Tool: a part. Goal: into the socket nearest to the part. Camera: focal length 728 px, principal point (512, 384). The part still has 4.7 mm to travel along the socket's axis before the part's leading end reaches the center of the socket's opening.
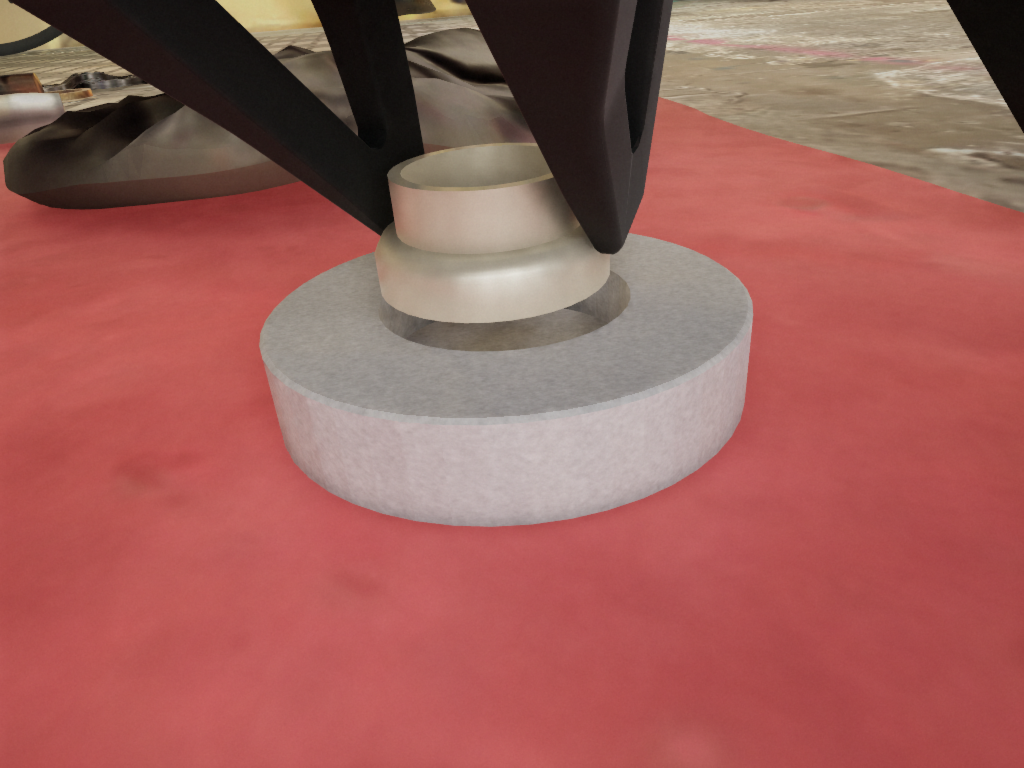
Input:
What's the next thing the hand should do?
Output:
Move the part 1.8 mm further from the camera. Then push it straight in.
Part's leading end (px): (494, 274)
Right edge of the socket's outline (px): (628, 286)
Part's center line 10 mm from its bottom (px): (489, 215)
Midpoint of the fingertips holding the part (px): (507, 219)
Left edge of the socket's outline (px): (378, 305)
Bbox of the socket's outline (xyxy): [379, 254, 630, 351]
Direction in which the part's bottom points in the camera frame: [0.08, 0.87, 0.50]
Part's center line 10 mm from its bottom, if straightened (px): (490, 214)
